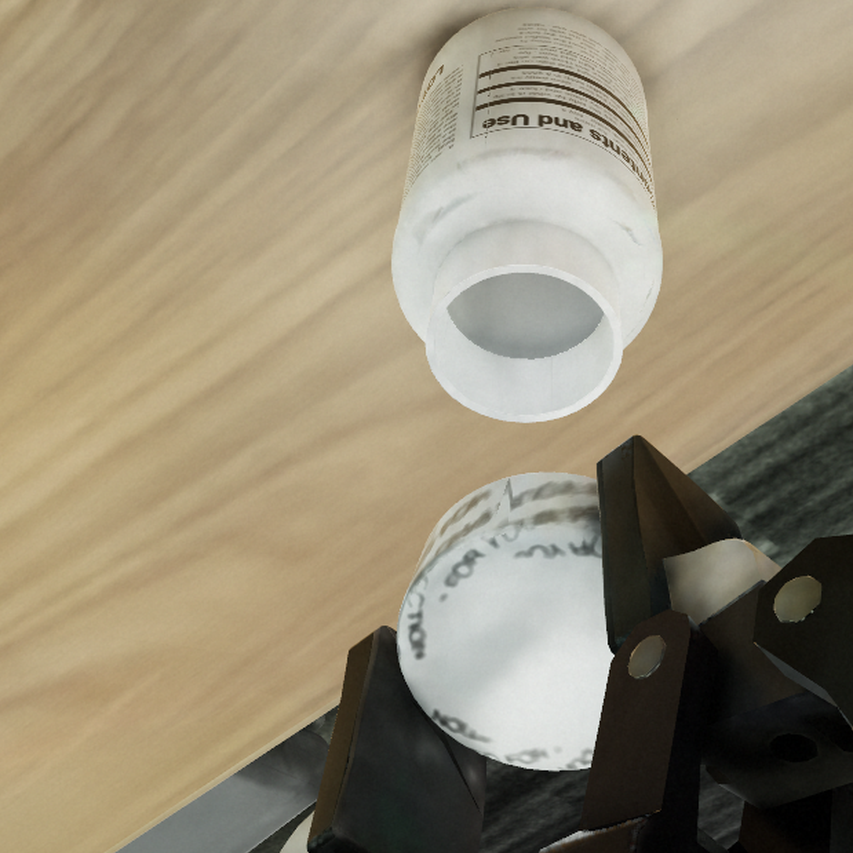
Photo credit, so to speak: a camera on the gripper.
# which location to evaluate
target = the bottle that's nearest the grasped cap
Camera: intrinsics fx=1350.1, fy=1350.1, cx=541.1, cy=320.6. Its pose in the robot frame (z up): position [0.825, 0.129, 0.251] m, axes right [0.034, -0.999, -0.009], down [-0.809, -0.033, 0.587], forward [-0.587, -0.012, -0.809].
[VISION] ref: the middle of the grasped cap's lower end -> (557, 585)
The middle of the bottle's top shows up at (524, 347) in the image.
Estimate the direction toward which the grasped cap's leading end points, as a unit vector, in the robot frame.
[-0.21, -0.11, -0.97]

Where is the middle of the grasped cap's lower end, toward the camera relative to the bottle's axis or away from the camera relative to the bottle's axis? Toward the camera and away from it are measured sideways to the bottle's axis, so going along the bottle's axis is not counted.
Away

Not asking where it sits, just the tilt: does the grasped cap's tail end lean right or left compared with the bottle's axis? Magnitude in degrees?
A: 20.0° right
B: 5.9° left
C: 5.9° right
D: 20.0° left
B

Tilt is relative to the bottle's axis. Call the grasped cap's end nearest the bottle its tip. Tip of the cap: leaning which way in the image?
Right

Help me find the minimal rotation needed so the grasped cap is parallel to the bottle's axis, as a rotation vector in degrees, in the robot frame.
[6, -12, 0]

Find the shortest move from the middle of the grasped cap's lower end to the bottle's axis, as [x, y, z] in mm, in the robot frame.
[15.0, 5.8, 0.0]

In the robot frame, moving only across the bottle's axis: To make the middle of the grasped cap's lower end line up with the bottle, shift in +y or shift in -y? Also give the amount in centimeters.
+y, 0.6 cm

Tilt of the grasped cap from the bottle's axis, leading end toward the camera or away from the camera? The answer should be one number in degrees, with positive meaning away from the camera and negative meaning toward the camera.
12.2

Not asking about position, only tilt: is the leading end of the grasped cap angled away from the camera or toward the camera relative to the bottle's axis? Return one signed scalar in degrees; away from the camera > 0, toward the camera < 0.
12.2
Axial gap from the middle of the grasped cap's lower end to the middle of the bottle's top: 3.6 cm
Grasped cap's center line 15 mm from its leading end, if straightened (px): (557, 669)
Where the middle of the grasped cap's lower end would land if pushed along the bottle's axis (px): (557, 421)
